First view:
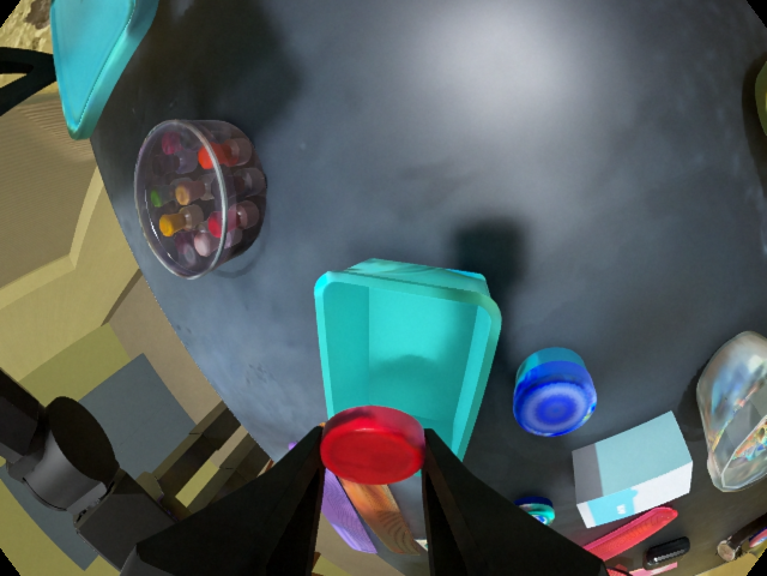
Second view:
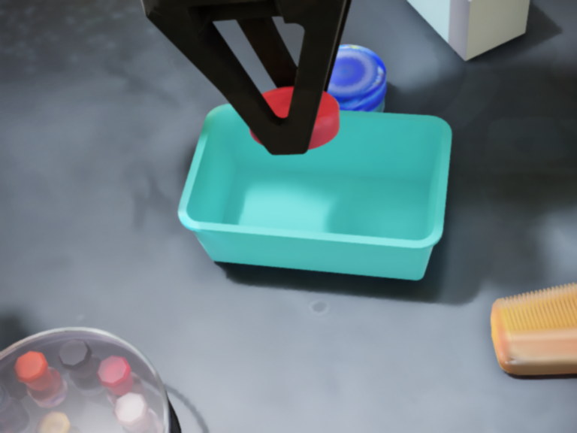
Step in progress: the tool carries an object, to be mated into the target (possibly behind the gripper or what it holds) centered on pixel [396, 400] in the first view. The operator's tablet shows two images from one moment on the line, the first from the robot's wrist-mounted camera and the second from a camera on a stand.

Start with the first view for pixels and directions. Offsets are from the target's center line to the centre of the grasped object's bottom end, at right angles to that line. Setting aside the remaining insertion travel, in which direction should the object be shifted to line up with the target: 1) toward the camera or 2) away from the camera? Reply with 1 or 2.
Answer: 2
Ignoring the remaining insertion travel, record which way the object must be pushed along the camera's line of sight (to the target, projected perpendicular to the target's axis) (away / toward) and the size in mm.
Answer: Away, 6.0 mm
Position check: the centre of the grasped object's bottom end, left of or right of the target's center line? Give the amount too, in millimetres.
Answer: Left, 1.9 mm
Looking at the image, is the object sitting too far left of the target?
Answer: Yes
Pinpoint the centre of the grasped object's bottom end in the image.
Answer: (373, 438)
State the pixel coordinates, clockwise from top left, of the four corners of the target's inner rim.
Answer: (321, 278), (494, 307), (448, 479), (338, 449)
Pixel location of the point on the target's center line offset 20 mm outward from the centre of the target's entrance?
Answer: (380, 435)
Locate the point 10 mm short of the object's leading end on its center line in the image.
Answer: (372, 461)
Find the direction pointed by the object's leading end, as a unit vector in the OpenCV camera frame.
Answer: [0.00, -0.44, 0.90]
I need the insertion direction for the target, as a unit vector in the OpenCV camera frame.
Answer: [0.32, -0.40, 0.86]
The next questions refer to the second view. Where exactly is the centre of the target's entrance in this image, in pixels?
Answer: (316, 170)
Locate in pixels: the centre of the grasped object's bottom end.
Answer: (294, 128)
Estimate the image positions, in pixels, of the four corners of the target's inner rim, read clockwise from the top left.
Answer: (216, 109), (444, 122), (432, 242), (182, 220)
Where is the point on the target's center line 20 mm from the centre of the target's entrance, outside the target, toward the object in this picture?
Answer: (311, 139)
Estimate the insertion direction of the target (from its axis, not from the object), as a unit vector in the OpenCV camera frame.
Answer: [0.11, 0.58, 0.81]
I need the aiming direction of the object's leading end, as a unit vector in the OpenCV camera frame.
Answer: [0.04, 0.81, 0.59]
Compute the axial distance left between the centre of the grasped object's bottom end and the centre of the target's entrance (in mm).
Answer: 26.7 mm
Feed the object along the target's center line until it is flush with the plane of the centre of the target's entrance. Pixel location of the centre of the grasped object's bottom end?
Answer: (301, 170)
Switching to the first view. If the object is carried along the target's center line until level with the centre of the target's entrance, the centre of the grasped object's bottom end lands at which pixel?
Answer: (396, 389)
